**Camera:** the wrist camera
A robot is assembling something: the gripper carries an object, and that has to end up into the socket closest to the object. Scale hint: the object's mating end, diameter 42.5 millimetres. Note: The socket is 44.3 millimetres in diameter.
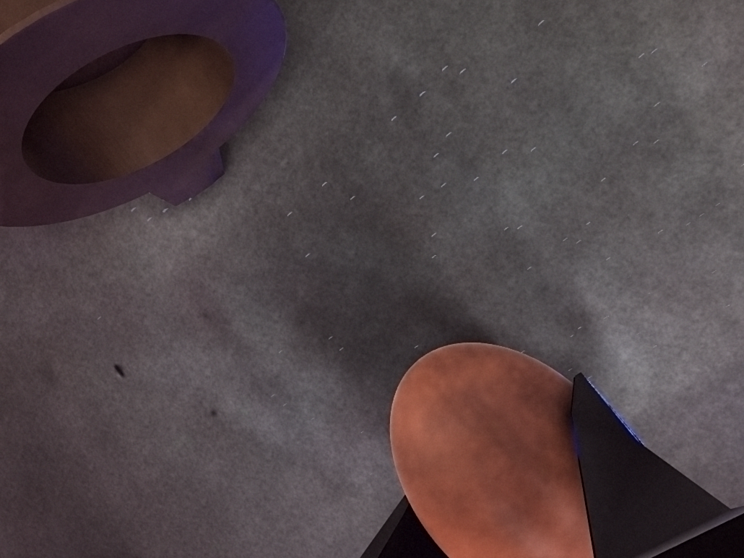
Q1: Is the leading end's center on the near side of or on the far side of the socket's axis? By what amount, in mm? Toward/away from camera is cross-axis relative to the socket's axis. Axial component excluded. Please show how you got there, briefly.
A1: Leading end at x=410, y=367, socket at x=141, y=113
Gap along the axis ≈ 77.1 mm
Pushed straight in, it lands at x=188, y=103
Its miss has a component of 16.5 px to the far side
Scale that way ≈ 2.48 px/mm
Offset = 16.5 / 2.48 = 6.7 mm
Answer: far side, 6.7 mm

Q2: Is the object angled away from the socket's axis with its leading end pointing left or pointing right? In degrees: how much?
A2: left, 6°

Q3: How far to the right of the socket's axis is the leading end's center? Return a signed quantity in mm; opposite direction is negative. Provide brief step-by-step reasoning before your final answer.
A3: Leading end at x=410, y=367, socket at x=141, y=113
Gap along the axis ≈ 77.1 mm
Pushed straight in, it lands at x=188, y=103
Its miss has a component of 43.2 px right
Scale that way ≈ 4.85 px/mm
Offset = 43.2 / 4.85 = 8.9 mm
Answer: 8.9

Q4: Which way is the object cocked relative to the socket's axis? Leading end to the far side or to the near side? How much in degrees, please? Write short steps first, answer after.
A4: If it were straight, the object would be seen about 95° from end-on
It's seen about 95° from end-on
Its rear end leans 95 - 95 = 0°
Answer: 0°

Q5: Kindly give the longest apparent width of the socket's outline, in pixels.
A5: 232 px

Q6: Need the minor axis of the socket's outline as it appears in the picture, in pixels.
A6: 119 px

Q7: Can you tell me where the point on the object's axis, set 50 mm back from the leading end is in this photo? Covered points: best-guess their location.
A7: x=581, y=529

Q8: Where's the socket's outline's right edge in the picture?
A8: x=232, y=57
